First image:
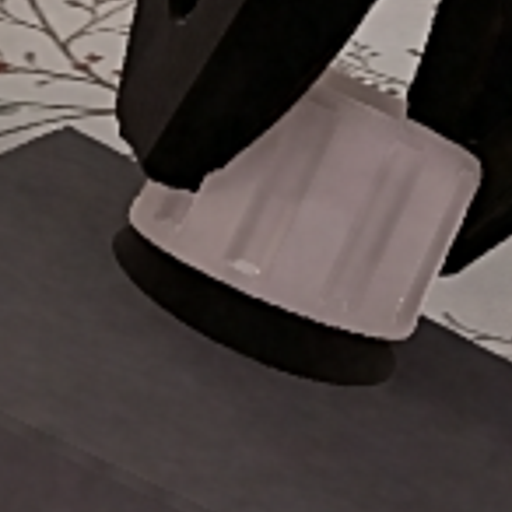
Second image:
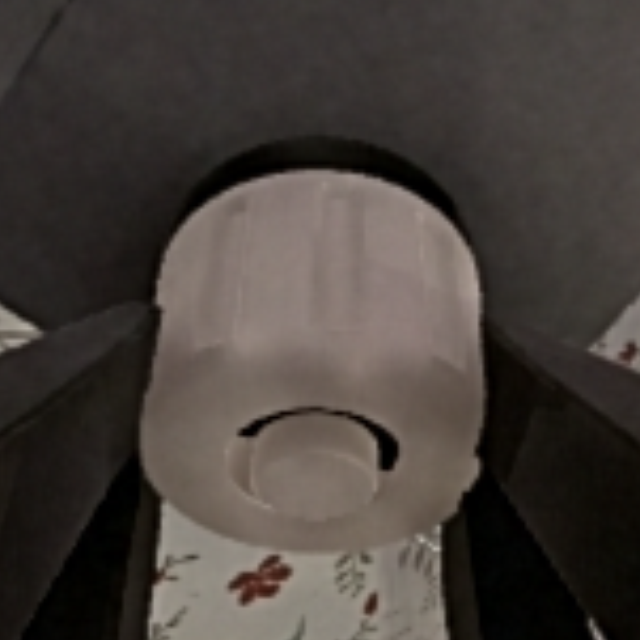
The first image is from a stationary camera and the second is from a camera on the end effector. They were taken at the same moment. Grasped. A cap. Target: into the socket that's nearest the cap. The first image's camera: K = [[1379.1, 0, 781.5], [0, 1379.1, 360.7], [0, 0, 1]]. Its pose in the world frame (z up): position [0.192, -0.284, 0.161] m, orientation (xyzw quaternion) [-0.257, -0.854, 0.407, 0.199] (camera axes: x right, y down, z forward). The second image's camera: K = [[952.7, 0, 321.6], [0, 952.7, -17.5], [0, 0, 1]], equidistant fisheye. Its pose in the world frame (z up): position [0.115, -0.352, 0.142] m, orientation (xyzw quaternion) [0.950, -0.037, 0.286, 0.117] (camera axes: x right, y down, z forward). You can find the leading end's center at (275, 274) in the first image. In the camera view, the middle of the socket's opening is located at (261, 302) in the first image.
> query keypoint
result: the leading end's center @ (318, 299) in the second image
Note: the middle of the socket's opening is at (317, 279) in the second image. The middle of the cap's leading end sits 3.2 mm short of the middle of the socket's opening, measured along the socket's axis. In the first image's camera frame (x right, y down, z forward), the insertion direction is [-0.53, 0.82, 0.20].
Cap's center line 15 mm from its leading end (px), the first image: (339, 136)
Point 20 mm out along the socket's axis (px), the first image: (357, 129)
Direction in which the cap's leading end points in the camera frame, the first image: [-0.45, 0.89, 0.08]
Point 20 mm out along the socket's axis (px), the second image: (320, 418)
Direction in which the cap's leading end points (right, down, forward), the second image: [0.01, -0.40, 0.92]
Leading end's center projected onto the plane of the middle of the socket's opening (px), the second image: (318, 280)
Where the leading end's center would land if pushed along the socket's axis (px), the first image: (260, 301)
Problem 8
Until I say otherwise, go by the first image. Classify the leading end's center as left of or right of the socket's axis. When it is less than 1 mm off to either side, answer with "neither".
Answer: neither
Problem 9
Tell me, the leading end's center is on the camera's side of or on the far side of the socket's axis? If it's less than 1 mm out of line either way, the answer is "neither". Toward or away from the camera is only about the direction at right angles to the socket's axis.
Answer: neither
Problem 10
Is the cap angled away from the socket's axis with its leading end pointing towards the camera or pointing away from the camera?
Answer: Towards
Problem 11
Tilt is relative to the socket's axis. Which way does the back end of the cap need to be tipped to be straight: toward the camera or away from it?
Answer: The back end needs to be tipped toward the camera.
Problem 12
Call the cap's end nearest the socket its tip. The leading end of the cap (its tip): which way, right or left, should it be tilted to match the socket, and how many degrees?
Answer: Left, 3.7°
